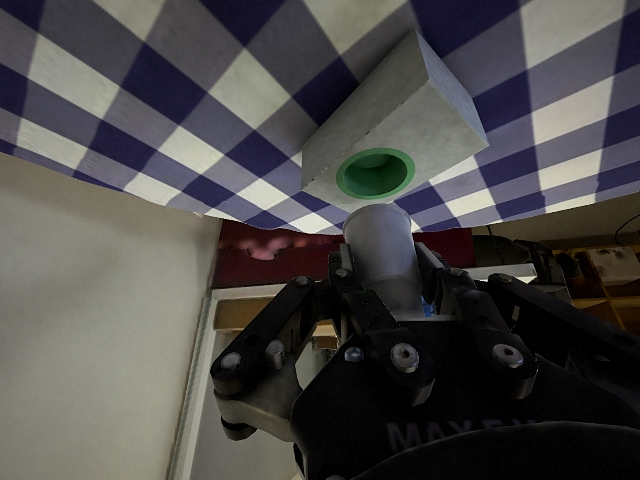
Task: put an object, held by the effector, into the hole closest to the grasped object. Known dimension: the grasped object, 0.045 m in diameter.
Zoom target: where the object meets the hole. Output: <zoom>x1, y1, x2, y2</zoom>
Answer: <zoom>210, 100, 490, 380</zoom>
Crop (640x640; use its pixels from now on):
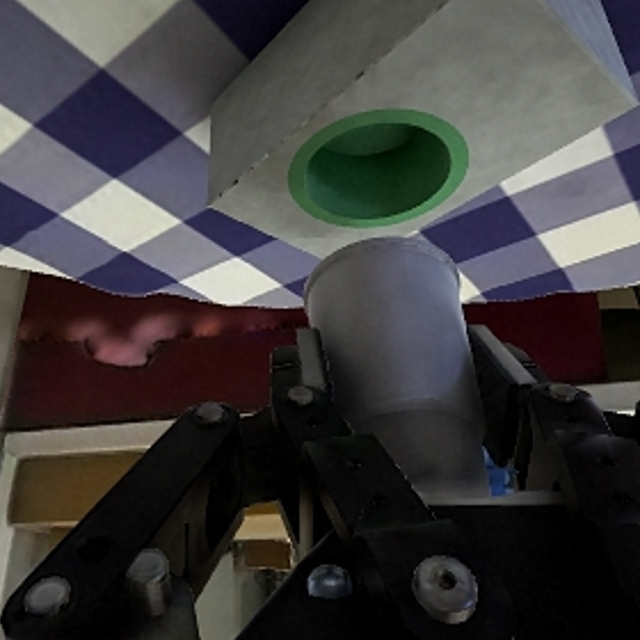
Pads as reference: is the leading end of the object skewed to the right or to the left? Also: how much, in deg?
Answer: right, 0.2°
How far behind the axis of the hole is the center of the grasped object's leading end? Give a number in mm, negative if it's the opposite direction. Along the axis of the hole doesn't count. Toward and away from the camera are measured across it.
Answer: 4.3
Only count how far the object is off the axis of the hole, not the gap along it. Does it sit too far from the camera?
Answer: Yes.
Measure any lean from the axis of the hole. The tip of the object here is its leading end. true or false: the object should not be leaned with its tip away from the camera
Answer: true
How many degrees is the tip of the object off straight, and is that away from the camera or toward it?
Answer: 12.0°, away from the camera
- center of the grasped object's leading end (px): (379, 291)
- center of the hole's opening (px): (376, 176)
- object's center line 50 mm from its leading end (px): (405, 446)
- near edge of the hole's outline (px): (371, 124)
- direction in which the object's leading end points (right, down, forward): [0.01, -0.78, 0.63]
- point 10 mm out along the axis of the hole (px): (378, 201)
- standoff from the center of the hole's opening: 39.3 mm
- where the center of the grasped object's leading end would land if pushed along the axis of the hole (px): (368, 185)
